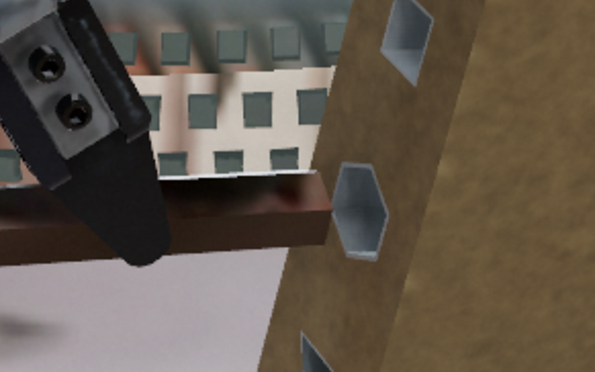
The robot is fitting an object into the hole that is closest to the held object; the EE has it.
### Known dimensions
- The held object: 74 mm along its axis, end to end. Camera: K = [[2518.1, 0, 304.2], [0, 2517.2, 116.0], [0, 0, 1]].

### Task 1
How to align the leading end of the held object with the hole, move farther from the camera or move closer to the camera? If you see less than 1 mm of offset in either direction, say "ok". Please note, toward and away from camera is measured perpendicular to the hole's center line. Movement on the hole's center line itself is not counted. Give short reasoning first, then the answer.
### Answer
Leading end at [311, 206], hole at [359, 211]
Gap along the axis ≈ 8.0 mm
Pushed straight in, it lands at [351, 205]
Its miss has a component of 7.3 px farther from the camera
Scale that way ≈ 2.9 px/mm
Offset = 7.3 / 2.9 = 2.5 mm
Answer: closer
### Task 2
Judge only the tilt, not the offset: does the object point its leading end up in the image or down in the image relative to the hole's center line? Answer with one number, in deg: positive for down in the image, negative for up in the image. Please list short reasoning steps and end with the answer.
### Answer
Leading end at [311, 206]
50 mm back along its center line: [42, 228]
If it were straight, that would be at [42, 217]
The difference has a component of 11.8 px down in the image
At about 6.16 px/mm, that's 11.8 / 6.16 = 1.9 mm
Its tail end leans asin(1.9 / 50) = 2° that way, so its leading end points up in the image
Answer: -2
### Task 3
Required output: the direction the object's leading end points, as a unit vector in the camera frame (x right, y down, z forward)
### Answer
[0.87, -0.05, 0.48]
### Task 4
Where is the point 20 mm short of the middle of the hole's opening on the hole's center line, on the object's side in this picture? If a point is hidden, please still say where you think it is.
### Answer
[256, 215]
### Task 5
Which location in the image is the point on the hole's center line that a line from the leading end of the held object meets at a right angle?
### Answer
[318, 212]
